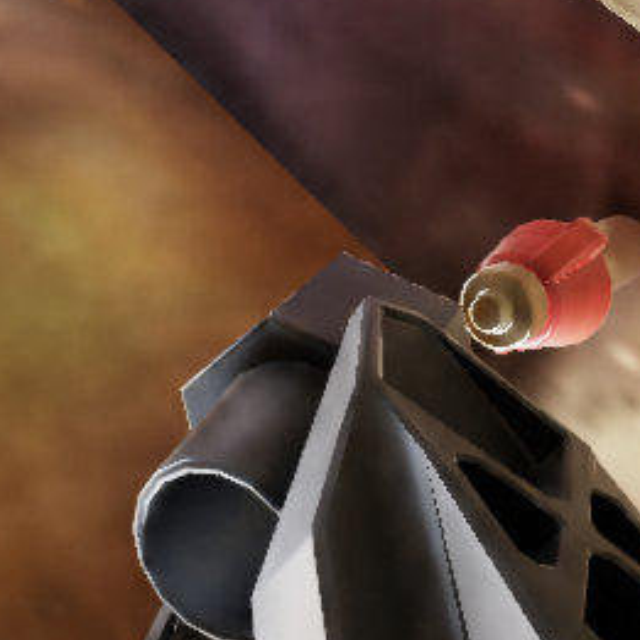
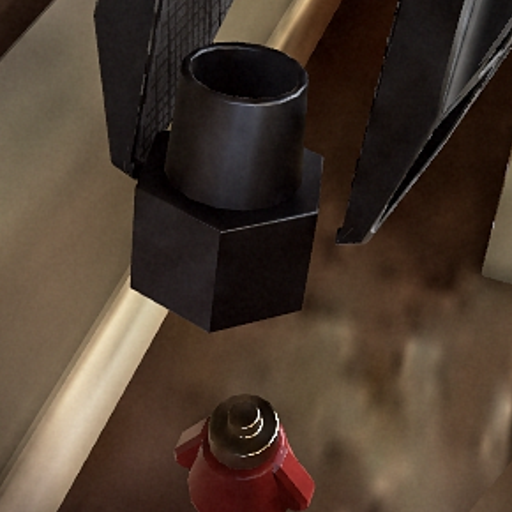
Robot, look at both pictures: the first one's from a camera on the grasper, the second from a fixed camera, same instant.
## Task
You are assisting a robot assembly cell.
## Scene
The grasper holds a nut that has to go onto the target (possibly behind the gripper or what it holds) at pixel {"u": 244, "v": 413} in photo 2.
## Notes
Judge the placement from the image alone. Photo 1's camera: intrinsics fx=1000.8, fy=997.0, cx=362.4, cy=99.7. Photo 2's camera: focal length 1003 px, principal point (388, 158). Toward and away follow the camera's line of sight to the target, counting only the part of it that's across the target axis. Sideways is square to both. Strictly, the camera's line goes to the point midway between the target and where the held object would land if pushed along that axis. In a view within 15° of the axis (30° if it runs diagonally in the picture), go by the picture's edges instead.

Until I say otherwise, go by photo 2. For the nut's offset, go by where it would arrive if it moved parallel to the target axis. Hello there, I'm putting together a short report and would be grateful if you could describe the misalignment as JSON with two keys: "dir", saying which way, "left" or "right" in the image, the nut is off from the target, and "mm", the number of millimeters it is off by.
{"dir": "left", "mm": 2.8}
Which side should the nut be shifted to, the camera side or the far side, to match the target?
The camera side, 2.9 mm.
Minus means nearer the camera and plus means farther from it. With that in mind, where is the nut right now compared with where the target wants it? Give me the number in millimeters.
+2.9 mm
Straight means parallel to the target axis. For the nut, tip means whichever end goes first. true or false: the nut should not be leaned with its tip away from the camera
false
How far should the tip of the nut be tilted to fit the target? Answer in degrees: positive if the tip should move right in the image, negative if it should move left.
+6°
